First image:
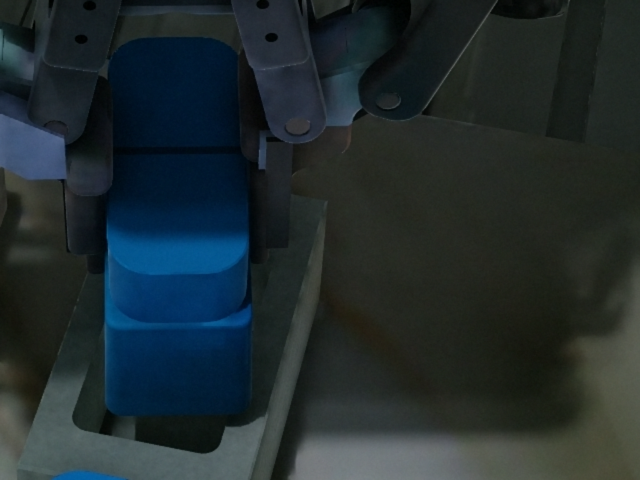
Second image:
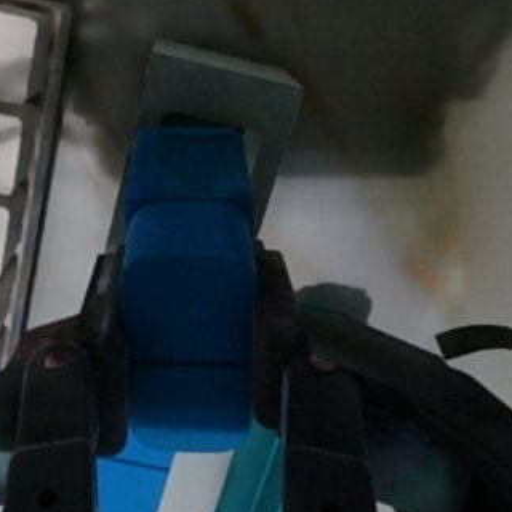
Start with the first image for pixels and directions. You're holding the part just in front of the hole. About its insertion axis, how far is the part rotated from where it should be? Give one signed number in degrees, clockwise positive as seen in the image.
-14.7°

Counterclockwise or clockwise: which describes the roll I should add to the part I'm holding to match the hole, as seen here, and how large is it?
Clockwise, 14.7°.

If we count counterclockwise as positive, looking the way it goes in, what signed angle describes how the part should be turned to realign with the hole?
-14.7°

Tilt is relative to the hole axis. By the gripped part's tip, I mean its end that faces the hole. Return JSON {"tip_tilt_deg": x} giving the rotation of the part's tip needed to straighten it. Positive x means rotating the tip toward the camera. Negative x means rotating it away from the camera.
{"tip_tilt_deg": 9.1}

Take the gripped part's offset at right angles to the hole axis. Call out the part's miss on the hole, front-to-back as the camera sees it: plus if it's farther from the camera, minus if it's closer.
+2.6 mm

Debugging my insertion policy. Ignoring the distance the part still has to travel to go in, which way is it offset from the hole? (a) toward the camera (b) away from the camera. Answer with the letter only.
b
